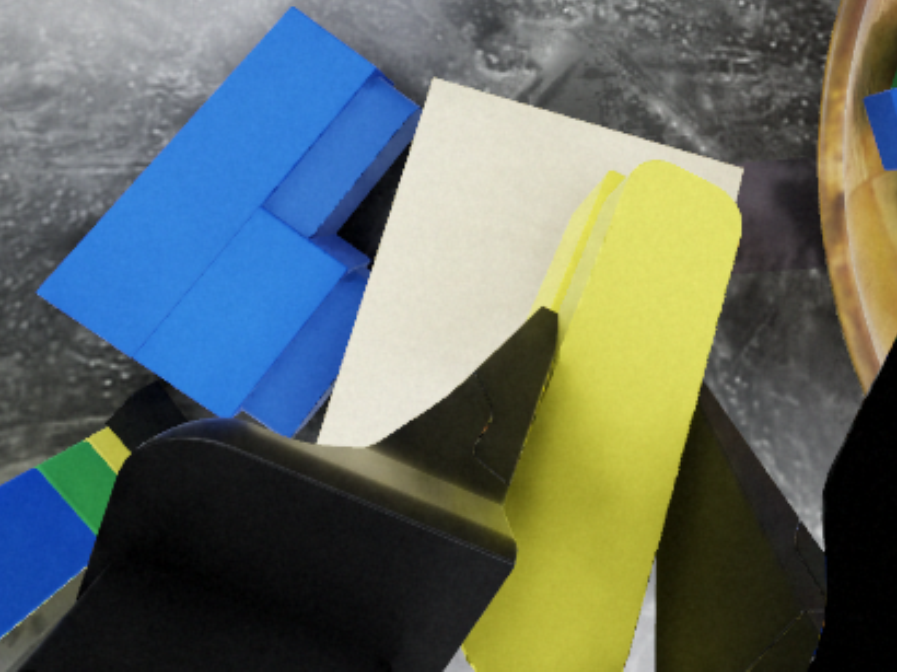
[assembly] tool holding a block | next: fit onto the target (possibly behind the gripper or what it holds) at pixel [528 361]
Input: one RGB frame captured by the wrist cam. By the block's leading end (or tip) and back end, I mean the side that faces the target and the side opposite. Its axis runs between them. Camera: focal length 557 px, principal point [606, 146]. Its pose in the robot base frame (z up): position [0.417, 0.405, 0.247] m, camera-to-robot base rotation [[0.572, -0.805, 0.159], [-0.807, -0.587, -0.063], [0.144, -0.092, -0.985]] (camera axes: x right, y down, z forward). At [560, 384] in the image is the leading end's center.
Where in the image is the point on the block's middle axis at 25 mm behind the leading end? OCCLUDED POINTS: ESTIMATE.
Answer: [583, 383]
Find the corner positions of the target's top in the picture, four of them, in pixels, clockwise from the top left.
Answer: [431, 75], [746, 167], [629, 659], [267, 594]
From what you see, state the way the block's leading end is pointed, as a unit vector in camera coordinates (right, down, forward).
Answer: [-0.29, 0.39, 0.87]
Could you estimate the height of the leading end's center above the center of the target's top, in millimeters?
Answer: 27.6
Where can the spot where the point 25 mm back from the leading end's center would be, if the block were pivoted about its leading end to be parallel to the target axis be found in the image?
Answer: [566, 420]
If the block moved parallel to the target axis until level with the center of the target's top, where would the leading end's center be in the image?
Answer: [554, 356]
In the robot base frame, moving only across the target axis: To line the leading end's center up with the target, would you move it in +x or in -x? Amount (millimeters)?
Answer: 5.6 mm -x
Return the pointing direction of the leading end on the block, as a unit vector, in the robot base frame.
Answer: [-0.34, -0.05, -0.94]
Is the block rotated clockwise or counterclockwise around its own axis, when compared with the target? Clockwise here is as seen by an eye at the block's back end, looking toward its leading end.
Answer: Clockwise
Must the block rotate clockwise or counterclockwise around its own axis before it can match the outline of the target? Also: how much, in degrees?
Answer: 10.4 degrees counterclockwise
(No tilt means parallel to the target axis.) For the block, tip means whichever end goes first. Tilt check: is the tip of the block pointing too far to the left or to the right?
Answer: left
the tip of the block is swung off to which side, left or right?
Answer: left
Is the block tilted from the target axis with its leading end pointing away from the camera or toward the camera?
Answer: Away
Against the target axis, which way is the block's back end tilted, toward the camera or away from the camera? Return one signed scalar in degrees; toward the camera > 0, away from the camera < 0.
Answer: +17.0
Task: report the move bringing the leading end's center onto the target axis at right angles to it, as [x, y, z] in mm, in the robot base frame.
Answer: [-5.6, 6.2, 0.0]
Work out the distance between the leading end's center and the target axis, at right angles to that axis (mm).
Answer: 8.4
